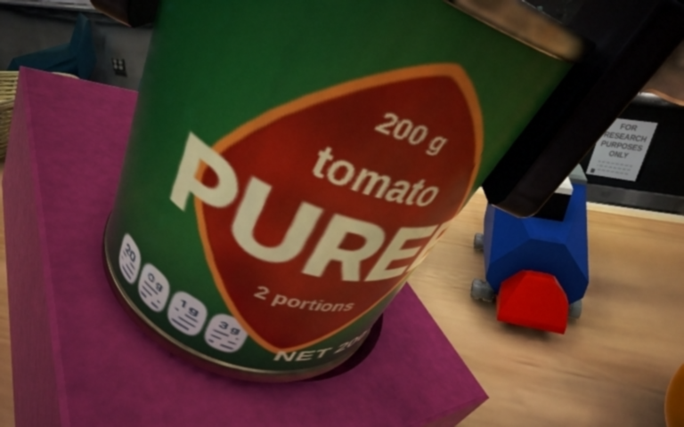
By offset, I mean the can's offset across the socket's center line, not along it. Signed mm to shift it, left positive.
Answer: -3.7 mm
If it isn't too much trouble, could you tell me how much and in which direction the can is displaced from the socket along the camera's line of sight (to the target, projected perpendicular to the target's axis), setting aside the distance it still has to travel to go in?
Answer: 6.2 mm toward the camera
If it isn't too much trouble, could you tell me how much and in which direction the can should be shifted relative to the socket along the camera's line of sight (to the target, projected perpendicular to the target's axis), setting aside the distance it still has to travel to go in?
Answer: 6.2 mm away from the camera
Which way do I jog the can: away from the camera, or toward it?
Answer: away
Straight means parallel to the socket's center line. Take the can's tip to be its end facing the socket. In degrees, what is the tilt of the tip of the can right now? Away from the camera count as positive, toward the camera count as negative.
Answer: +2°
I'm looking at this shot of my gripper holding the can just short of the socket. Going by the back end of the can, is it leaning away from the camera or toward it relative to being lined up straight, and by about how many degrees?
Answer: Toward the camera, 2°
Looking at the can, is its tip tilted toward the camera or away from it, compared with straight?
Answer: away
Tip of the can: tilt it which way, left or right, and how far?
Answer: 3° to the left
